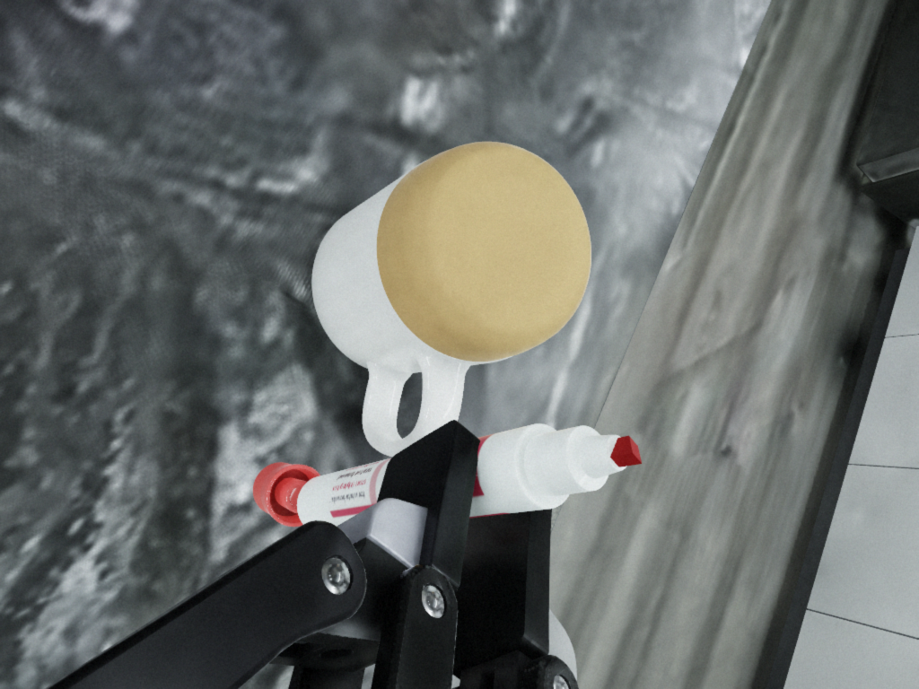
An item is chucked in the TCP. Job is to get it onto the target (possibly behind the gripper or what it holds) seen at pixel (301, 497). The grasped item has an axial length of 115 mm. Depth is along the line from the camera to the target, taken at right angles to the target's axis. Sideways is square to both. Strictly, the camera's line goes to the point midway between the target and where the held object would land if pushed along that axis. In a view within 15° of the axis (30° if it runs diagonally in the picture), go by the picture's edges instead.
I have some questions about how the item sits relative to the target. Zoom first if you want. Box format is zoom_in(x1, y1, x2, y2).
zoom_in(270, 450, 390, 570)
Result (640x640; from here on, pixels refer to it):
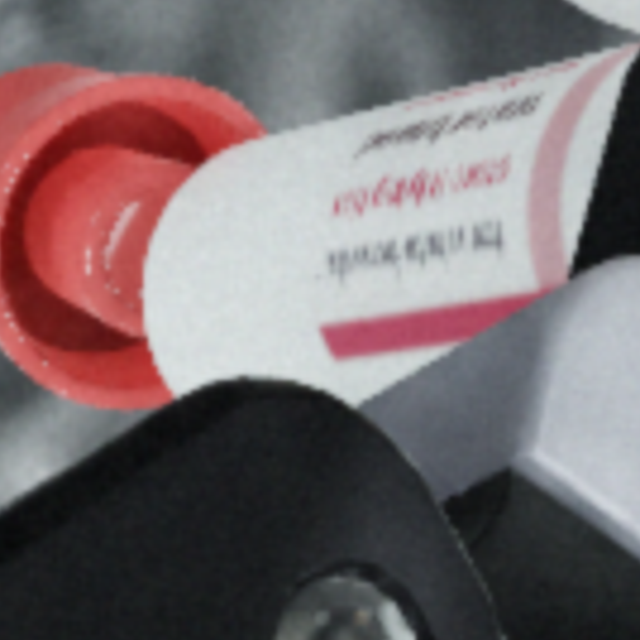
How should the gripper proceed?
Tilt the item's back end 14° toward the bottom of the picture and 6° toward the viewer, pivoting on its leading end. Move the item 6 mm toward the viewer. Then guide it straight on.
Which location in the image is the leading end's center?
(276, 293)
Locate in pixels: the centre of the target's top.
(166, 251)
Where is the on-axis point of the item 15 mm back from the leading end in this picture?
(414, 268)
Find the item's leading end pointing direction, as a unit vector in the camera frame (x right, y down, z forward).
[-0.63, 0.25, 0.74]
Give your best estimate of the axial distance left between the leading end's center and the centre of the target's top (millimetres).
4
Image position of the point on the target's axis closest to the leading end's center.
(187, 260)
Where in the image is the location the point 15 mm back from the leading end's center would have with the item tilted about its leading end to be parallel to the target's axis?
(364, 328)
